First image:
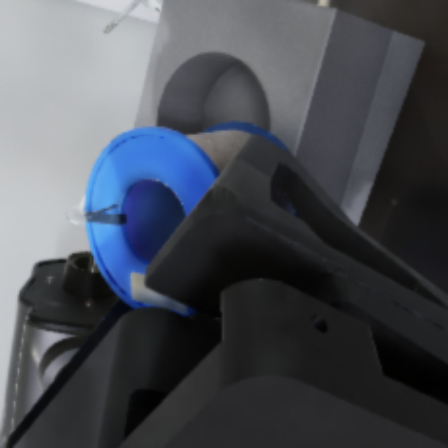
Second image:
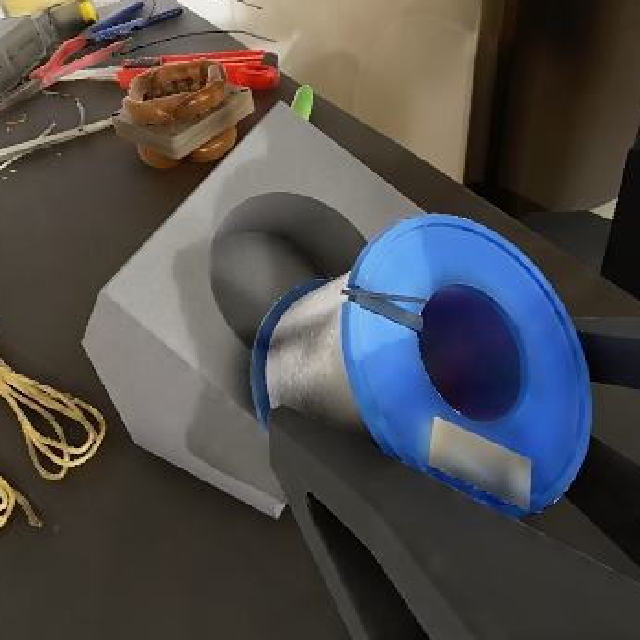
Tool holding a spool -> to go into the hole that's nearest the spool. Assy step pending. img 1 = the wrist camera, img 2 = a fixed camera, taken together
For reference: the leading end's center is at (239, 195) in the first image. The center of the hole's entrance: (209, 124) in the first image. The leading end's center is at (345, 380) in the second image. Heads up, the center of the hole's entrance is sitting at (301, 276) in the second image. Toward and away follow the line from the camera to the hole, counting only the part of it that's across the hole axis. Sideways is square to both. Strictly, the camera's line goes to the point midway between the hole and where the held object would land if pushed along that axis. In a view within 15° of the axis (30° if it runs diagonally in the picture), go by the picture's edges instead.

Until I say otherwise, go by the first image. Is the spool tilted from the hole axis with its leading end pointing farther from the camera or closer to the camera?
Farther

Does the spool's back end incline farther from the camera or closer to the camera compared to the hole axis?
Closer

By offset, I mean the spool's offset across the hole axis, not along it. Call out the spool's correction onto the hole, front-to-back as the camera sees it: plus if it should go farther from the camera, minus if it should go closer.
+13.1 mm

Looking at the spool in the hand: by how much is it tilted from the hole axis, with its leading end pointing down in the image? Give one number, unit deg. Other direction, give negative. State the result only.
-5

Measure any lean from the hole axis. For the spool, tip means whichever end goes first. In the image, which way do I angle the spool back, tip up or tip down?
Tip down

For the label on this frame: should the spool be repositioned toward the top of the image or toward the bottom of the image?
Top

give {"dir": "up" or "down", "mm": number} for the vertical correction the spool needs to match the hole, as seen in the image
{"dir": "up", "mm": 23.5}
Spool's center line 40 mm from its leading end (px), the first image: (154, 222)
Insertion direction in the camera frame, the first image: [0.60, 0.02, 0.80]
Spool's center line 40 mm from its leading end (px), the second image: (470, 351)
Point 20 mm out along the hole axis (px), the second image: (339, 242)
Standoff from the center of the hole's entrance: 2.9 mm
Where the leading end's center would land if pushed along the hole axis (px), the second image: (339, 383)
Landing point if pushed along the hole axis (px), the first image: (244, 195)

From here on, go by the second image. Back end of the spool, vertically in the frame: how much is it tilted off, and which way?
6°, down

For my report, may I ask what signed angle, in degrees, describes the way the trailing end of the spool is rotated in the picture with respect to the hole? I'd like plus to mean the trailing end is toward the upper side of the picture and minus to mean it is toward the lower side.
-6°
